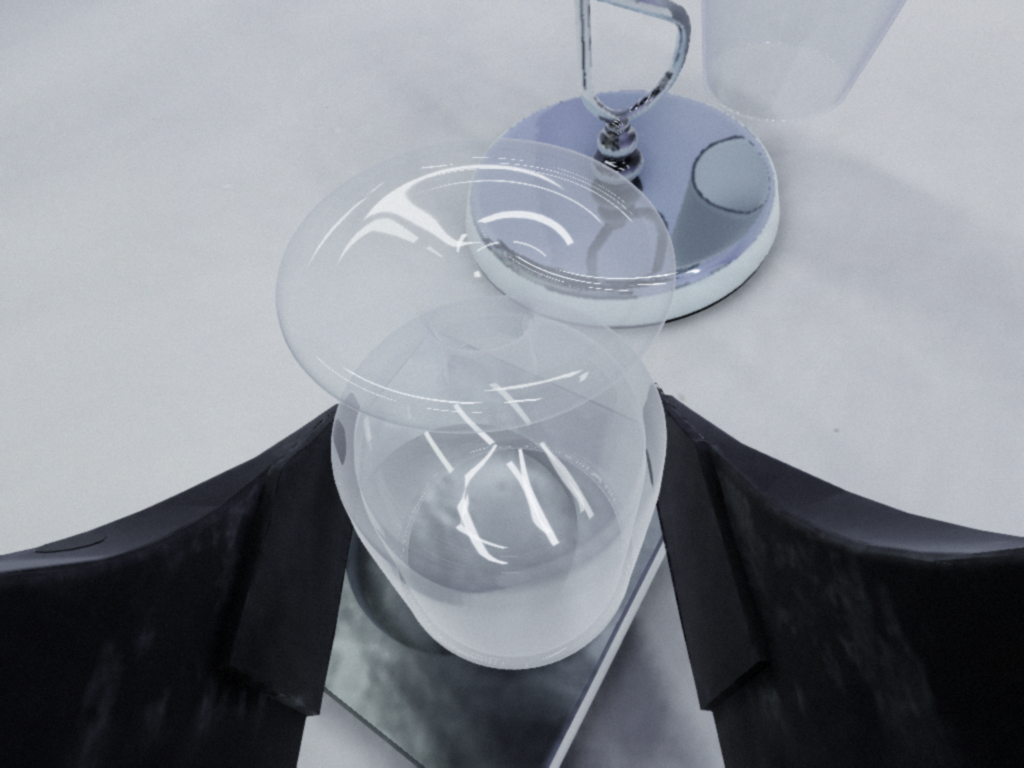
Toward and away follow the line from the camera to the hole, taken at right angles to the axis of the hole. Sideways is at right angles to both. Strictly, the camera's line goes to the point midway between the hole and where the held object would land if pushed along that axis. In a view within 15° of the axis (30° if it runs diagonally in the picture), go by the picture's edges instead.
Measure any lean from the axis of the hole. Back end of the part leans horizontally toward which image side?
Right
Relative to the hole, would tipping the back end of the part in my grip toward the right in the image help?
No
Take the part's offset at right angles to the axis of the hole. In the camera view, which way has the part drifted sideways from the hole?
To the right
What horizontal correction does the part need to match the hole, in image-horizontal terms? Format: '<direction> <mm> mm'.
left 13 mm
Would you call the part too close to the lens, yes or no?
Yes
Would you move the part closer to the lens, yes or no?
No
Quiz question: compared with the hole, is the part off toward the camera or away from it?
Toward it
